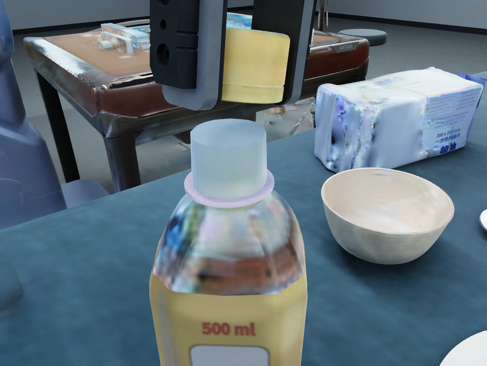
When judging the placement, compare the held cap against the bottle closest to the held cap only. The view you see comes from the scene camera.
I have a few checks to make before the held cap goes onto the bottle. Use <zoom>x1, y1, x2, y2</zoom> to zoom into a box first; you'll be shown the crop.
<zoom>150, 0, 350, 200</zoom>
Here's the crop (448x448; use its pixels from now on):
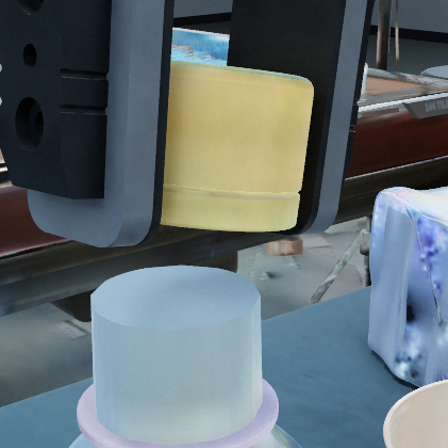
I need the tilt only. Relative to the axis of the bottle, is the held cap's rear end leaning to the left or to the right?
right
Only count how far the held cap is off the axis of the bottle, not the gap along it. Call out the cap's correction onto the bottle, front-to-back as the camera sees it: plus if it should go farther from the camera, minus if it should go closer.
-1.7 mm
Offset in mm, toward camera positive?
-1.7 mm
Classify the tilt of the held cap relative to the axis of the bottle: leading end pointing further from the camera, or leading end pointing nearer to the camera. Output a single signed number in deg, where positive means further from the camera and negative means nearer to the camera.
-10
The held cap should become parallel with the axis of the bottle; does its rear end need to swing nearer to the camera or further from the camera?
nearer
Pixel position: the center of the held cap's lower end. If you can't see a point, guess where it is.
(191, 213)
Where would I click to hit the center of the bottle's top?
(174, 294)
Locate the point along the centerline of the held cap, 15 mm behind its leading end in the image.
(201, 110)
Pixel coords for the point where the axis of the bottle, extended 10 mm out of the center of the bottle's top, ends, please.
(172, 233)
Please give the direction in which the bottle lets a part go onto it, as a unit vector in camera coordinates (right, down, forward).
[0.02, 0.87, 0.49]
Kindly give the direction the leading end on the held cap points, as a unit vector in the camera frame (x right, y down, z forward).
[-0.10, 0.94, 0.33]
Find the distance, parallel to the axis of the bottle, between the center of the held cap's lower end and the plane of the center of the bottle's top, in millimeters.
12.5 mm
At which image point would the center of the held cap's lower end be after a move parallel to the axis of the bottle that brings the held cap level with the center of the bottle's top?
(194, 290)
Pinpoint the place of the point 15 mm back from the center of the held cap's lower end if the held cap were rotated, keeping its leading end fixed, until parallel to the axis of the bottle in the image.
(188, 112)
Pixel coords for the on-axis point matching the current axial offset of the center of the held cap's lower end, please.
(171, 217)
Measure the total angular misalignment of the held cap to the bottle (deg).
12
